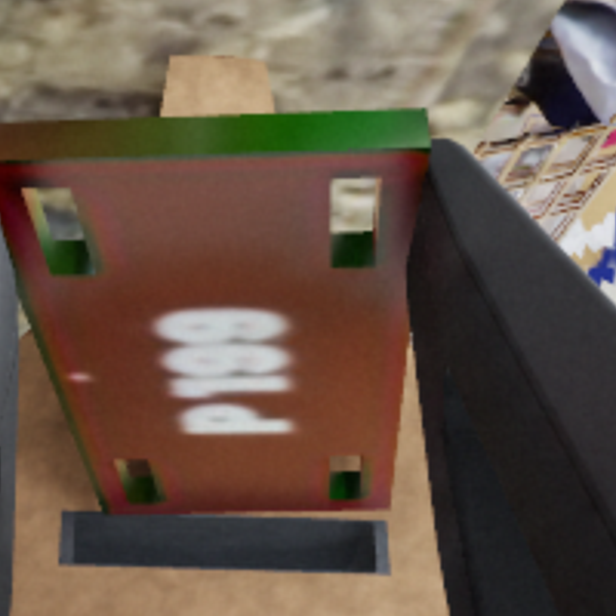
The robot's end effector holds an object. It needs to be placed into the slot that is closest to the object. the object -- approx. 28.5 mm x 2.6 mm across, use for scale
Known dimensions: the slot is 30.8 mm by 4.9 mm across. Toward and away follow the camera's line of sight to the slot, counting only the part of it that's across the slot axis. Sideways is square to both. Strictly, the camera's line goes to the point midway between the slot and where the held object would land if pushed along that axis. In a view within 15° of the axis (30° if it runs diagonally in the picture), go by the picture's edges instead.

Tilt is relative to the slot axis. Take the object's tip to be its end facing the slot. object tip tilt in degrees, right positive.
7

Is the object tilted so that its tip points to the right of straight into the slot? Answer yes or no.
yes

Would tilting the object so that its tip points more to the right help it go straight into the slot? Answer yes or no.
no

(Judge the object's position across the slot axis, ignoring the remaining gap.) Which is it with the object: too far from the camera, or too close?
Too far from the camera, 2.9 mm.

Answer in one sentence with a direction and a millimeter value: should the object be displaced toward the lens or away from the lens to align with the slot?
It should be displaced 2.9 mm toward the lens.

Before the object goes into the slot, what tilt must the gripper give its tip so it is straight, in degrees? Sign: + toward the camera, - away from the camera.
+6°

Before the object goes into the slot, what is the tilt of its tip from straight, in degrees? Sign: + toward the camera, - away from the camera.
-6°

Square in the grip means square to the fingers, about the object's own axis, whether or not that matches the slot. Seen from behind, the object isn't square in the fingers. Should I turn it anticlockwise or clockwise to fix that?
anticlockwise

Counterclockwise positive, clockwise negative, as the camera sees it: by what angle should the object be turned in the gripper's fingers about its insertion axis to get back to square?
2°
